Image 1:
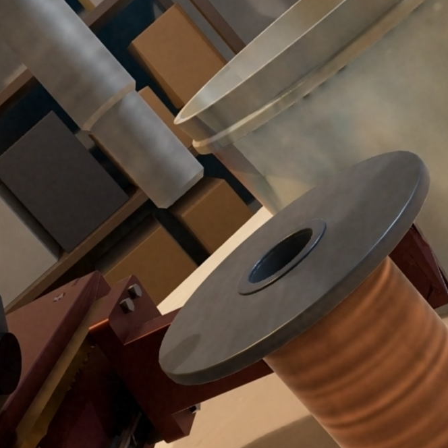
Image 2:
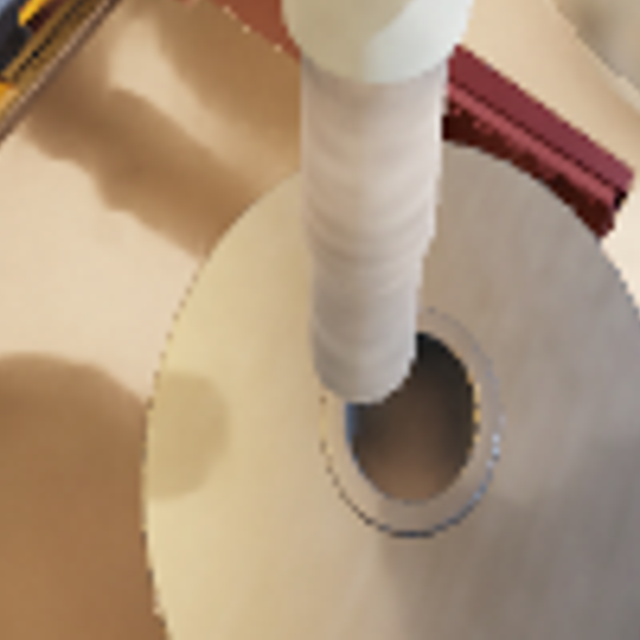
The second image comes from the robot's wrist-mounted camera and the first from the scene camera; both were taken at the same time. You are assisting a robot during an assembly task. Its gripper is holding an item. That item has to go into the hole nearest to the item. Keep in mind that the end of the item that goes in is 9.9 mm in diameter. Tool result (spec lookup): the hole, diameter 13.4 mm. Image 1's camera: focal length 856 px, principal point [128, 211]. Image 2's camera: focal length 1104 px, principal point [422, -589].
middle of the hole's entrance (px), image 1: [279, 255]
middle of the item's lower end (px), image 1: [184, 192]
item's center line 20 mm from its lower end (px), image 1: [104, 101]
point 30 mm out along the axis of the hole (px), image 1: [164, 121]
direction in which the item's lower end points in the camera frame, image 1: [0.66, 0.75, -0.01]
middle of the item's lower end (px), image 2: [362, 347]
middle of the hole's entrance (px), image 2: [411, 411]
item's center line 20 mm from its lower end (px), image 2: [368, 205]
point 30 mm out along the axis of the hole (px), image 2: [422, 265]
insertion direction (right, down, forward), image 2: [-0.04, 0.88, 0.48]
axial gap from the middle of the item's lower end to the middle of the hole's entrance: 19 mm
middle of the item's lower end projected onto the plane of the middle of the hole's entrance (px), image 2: [359, 435]
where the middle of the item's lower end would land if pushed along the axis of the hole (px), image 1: [259, 278]
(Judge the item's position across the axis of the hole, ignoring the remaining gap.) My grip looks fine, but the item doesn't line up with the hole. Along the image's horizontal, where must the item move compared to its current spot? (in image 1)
To the right of it.
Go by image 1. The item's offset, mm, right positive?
-5 mm
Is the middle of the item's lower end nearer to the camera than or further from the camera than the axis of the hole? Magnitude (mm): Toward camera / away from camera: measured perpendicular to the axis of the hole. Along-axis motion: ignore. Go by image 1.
3 mm nearer
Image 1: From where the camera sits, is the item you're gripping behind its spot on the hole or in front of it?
In front
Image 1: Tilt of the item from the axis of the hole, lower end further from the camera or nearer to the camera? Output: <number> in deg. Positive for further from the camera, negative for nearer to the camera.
-7
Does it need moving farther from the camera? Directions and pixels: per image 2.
Yes.
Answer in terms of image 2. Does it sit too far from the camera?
No.
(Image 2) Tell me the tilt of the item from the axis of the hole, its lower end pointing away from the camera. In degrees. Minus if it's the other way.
-7
